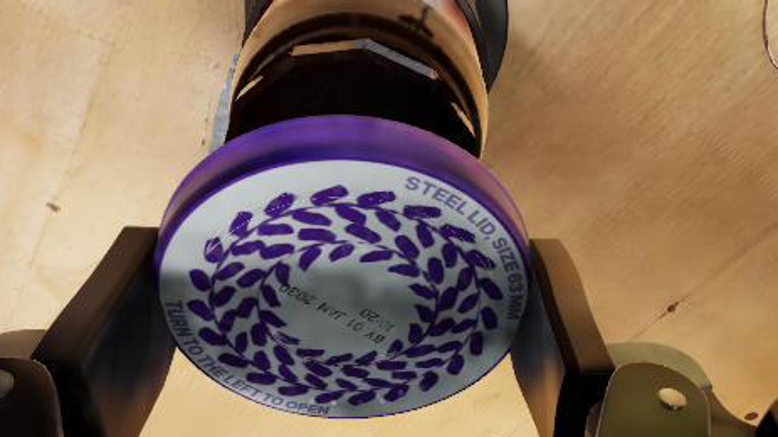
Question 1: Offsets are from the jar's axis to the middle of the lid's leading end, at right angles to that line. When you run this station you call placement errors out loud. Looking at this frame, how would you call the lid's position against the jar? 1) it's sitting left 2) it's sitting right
2

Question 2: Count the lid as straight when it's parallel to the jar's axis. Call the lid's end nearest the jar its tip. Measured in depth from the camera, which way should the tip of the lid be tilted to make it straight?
Away from the camera

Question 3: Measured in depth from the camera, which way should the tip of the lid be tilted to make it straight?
Away from the camera

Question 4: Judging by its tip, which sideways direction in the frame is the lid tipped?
Left

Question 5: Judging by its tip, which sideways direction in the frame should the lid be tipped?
Right

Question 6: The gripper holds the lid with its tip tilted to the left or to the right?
The tip is tilted to the left.
